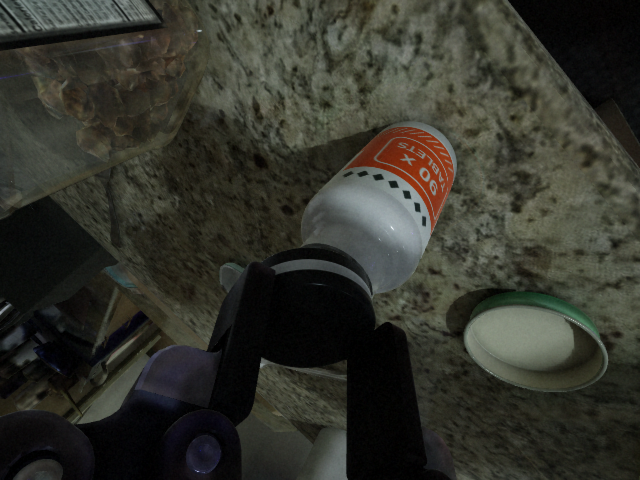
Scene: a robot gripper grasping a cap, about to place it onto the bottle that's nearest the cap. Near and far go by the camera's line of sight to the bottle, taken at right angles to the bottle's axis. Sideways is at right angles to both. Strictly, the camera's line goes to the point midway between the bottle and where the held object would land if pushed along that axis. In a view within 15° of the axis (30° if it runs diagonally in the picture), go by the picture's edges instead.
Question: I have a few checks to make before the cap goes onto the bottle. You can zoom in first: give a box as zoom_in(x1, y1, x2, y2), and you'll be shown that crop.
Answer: zoom_in(200, 170, 420, 390)
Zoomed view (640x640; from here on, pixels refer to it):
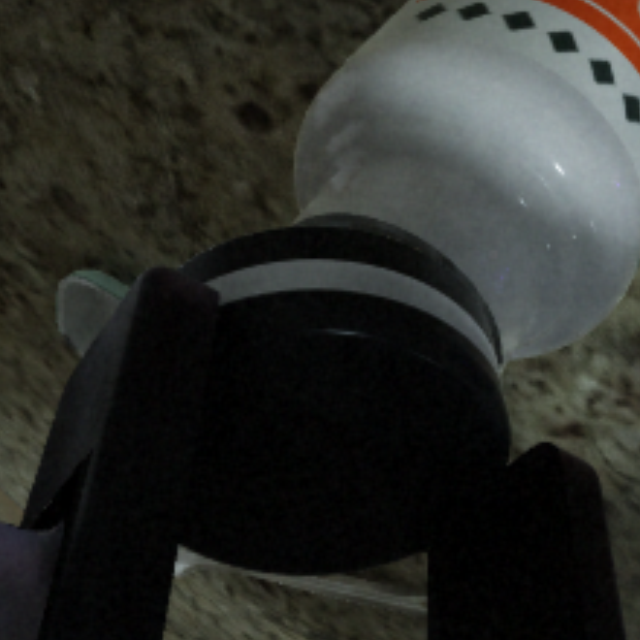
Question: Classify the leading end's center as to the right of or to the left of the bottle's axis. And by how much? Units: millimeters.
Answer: 3.3 mm left
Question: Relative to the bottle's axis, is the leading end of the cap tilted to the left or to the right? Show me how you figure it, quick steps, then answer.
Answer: Leading end at (312, 365)
10 mm back along its center line: (312, 436)
If it were straight, that would be at (265, 429)
The difference has a component of 43.0 px to the right
At about 9.71 px/mm, that's 43.0 / 9.71 = 4.4 mm
Its tail end leans asin(4.4 / 10) = 26° that way, so its leading end points to the left
=> Left
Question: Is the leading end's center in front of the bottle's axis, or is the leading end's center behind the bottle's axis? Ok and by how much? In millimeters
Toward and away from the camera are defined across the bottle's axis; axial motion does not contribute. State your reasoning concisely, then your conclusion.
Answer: Leading end at (312, 365), bottle at (379, 320)
Gap along the axis ≈ 12.6 mm
Pushed straight on, it lands at (363, 295)
Its miss has a component of 11.7 px toward the viewer
Scale that way ≈ 5.32 px/mm
Offset = 11.7 / 5.32 = 2.2 mm
=> 2.2 mm in front
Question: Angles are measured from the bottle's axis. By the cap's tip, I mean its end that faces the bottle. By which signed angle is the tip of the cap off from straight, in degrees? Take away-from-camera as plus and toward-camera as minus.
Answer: +15°
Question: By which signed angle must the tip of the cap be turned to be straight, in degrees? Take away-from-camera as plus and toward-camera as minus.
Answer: -15°
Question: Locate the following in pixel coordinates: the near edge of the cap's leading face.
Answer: (379, 231)
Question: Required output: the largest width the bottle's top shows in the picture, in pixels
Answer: 263
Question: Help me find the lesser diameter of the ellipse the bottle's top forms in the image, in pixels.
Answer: 168
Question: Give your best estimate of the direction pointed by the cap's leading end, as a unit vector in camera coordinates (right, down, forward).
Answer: [-0.04, -0.60, 0.80]
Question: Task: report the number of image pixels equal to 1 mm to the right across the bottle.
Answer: 8.3
